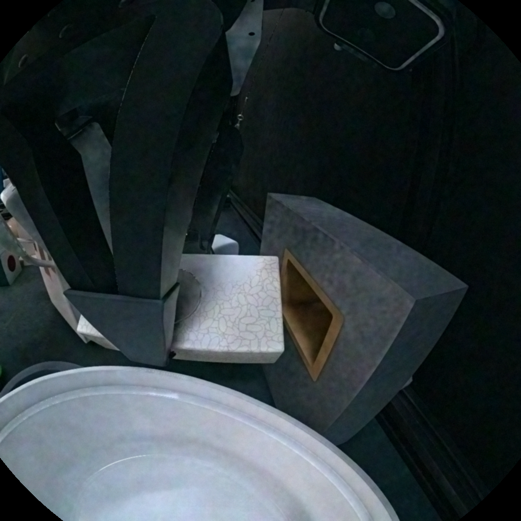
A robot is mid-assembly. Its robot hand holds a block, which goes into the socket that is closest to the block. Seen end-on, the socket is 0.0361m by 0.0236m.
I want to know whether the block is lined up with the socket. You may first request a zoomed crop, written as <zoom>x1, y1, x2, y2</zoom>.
<zoom>160, 180, 450, 470</zoom>
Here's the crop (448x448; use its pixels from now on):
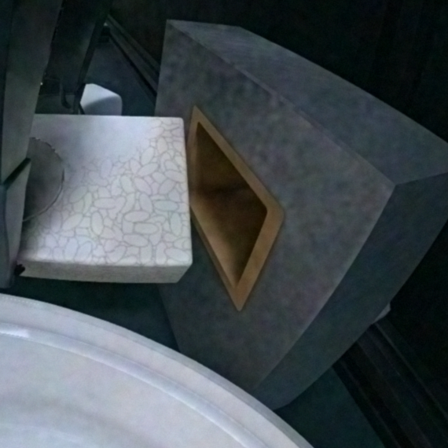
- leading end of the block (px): (181, 202)
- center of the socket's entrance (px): (216, 200)
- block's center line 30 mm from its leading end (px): (48, 199)
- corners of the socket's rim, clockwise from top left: (198, 120), (268, 210), (234, 291), (183, 193)
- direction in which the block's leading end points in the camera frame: [1.00, 0.03, 0.06]
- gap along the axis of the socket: 8.5 mm
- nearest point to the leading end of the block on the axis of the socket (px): (181, 203)
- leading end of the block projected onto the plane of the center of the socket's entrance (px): (216, 199)
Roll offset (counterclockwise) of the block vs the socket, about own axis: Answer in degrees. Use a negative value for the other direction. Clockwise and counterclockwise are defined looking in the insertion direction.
-28
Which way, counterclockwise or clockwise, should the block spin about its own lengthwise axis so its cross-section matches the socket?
counterclockwise
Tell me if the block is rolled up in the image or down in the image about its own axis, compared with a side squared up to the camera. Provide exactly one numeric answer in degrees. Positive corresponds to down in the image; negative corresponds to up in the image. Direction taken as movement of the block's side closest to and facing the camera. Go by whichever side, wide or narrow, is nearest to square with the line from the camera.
-22
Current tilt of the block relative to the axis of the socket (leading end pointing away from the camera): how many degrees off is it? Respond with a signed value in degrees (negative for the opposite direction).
-11
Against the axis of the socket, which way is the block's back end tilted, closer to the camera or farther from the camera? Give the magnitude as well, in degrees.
farther, 11°
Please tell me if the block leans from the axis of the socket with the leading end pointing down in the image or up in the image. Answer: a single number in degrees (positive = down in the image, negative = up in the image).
5
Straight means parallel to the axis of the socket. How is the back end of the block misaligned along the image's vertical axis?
Tilted up
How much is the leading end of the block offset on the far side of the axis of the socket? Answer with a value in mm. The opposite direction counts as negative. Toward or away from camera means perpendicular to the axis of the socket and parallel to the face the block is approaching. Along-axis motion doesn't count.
0.1
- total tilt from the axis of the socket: 13°
